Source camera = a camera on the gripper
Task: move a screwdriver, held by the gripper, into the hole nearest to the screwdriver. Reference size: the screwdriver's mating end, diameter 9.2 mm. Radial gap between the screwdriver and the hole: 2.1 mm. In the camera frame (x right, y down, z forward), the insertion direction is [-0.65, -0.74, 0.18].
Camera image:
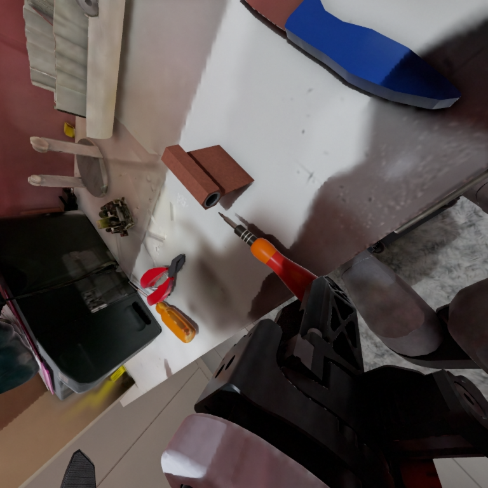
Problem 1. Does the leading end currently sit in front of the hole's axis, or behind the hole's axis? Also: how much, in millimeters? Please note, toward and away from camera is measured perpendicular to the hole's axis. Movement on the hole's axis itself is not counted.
Behind, 10 mm
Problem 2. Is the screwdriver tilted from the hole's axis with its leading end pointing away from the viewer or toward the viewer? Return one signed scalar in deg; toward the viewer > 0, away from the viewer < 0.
-2
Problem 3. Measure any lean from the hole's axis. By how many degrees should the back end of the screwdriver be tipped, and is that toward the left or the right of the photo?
8°, toward the left.
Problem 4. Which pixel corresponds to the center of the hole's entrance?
(212, 199)
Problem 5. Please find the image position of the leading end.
(218, 212)
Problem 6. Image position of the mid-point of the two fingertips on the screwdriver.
(317, 287)
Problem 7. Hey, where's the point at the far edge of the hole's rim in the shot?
(214, 202)
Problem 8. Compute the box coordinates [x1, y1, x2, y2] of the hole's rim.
[205, 193, 218, 206]
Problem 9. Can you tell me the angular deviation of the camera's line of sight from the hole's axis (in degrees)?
62°
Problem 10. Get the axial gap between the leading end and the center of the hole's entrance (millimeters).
7 mm
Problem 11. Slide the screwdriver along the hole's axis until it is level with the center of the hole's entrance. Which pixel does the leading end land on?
(213, 206)
